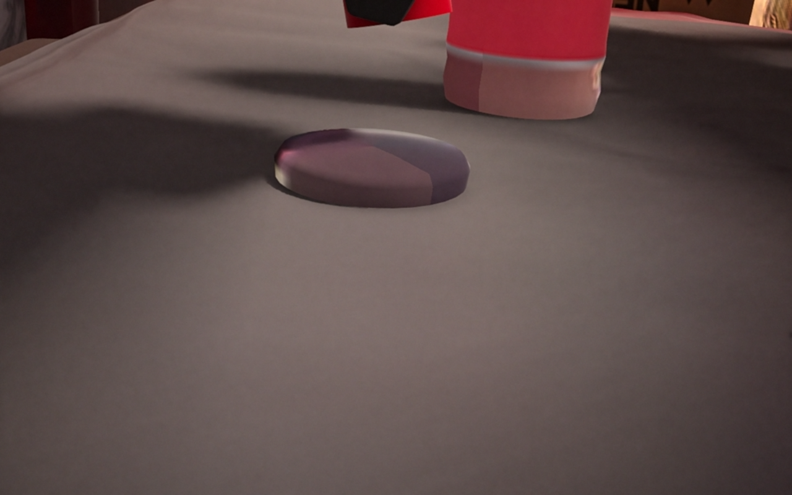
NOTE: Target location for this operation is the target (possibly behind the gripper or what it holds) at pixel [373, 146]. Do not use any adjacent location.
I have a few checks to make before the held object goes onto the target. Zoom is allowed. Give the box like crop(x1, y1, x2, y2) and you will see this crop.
crop(180, 0, 590, 410)
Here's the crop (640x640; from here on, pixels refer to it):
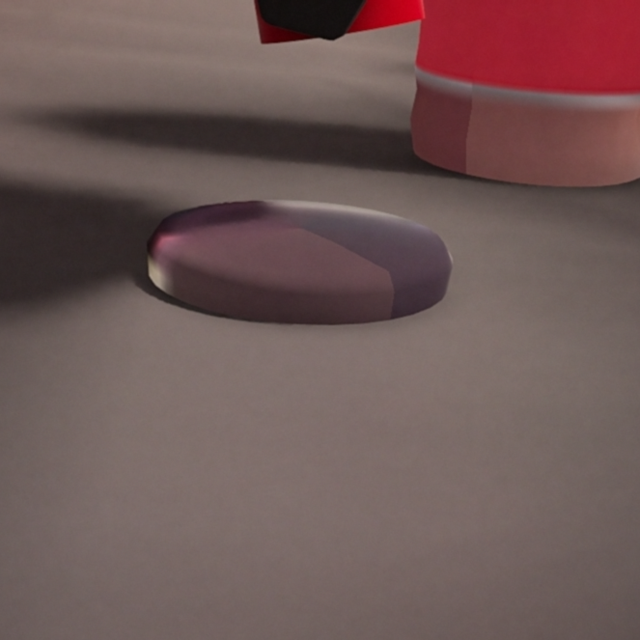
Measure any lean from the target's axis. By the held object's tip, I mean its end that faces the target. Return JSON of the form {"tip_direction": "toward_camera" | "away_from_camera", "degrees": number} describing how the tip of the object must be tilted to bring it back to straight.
{"tip_direction": "away_from_camera", "degrees": 4.0}
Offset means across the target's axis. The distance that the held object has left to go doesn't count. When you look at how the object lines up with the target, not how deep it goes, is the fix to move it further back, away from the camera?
No
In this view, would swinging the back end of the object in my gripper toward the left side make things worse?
Yes
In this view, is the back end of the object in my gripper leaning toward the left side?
Yes
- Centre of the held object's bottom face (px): (342, 30)
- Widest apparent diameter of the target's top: 285 px
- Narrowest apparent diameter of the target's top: 71 px
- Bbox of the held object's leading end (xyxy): [261, 17, 424, 44]
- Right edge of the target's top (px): (443, 238)
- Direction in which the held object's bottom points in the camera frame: [0.15, 0.95, 0.28]
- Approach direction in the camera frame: [-0.07, 0.93, 0.35]
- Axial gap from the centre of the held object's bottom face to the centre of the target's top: 33 mm
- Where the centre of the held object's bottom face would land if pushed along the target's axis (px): (330, 211)
